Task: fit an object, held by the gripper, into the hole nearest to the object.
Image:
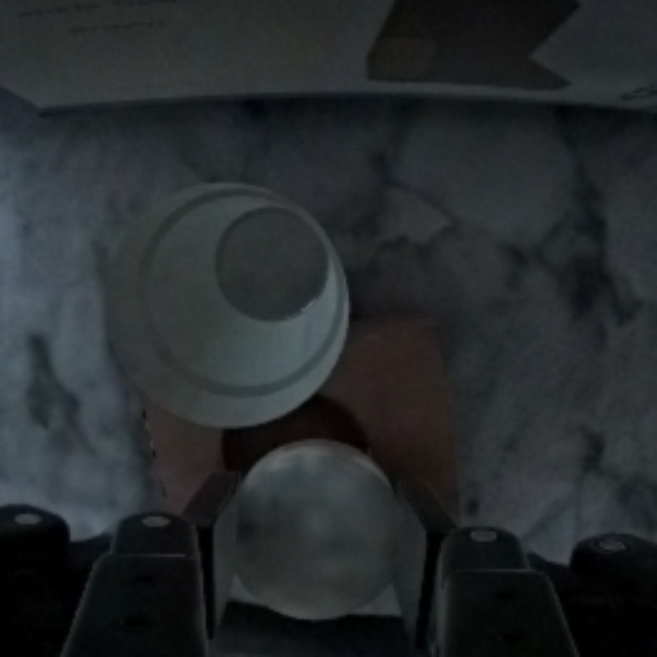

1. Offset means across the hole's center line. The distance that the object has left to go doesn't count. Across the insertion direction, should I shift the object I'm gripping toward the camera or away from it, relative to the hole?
I should shift it toward the camera.
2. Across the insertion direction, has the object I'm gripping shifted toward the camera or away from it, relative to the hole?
It has shifted away from the camera.
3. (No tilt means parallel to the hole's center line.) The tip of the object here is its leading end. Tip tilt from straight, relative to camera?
8° away from the camera.
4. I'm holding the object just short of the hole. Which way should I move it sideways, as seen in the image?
Left.
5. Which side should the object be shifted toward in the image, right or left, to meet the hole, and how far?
Left, 6 mm
